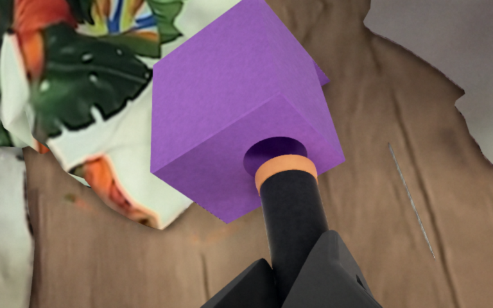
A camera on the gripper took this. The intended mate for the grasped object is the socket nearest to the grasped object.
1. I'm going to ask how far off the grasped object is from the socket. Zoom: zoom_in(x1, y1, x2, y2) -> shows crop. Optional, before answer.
zoom_in(210, 90, 410, 290)
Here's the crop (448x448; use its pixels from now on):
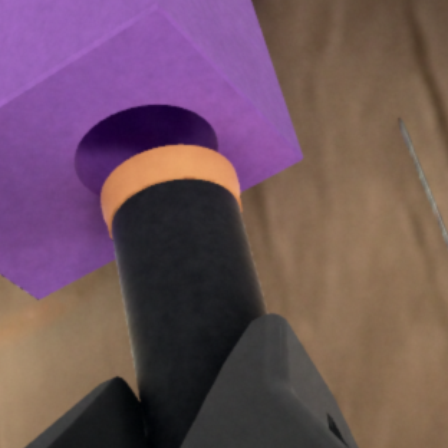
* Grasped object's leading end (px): (168, 188)
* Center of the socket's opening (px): (146, 156)
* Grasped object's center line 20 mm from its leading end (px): (194, 309)
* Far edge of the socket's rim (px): (156, 201)
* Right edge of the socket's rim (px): (217, 141)
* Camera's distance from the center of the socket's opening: 15.2 cm
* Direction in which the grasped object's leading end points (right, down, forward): [-0.12, -0.73, 0.67]
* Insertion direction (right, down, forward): [-0.11, -0.73, 0.68]
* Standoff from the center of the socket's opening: 1.8 mm
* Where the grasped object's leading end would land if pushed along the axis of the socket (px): (166, 179)

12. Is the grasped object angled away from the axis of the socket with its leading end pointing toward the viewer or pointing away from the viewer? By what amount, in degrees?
1° toward

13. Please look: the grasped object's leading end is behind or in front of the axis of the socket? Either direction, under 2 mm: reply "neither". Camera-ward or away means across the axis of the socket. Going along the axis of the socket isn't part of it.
Behind

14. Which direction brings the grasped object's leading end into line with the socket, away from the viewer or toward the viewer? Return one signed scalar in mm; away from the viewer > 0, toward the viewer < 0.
-5.6
